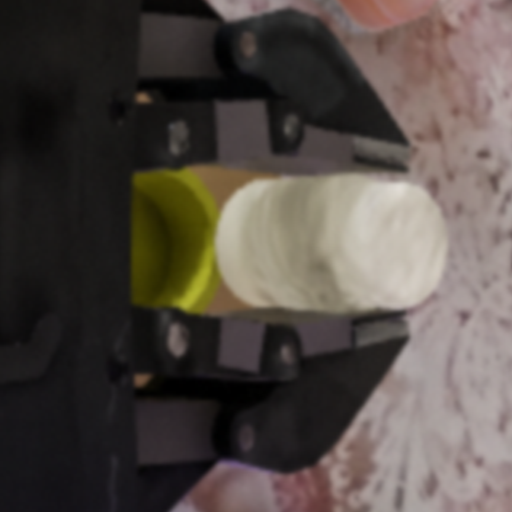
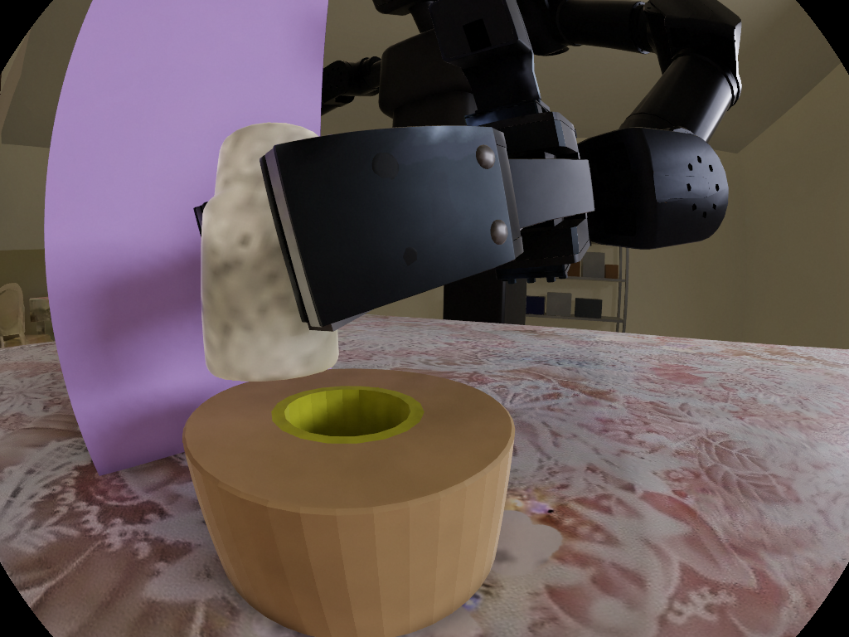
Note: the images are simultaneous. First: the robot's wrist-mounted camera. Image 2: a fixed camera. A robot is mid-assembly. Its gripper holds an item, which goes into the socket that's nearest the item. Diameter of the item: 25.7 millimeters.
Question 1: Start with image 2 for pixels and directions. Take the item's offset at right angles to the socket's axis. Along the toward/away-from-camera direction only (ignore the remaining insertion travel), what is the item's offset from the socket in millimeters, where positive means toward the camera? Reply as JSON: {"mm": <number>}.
{"mm": 11}
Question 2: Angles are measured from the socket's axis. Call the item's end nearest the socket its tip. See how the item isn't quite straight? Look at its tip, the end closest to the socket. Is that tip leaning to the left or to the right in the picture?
Right
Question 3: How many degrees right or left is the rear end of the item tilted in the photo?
2° left.
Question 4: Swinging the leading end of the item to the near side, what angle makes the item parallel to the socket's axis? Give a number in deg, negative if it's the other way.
-3
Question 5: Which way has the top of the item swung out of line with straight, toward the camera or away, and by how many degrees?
Away from the camera, 3°
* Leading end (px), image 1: (262, 243)
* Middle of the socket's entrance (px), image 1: (155, 245)
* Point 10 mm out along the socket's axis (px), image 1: (179, 242)
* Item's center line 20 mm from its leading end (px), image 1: (322, 244)
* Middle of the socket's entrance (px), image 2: (347, 408)
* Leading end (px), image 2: (273, 368)
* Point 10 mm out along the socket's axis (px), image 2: (345, 367)
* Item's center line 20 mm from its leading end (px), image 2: (268, 262)
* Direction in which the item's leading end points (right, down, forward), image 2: [0.03, 1.00, 0.06]
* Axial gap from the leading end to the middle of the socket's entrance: 13 mm
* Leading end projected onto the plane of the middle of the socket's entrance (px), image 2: (279, 431)
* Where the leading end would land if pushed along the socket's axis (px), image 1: (228, 247)
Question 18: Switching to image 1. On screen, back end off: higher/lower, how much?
Lower, 4°
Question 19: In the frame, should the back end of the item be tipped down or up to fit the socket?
up
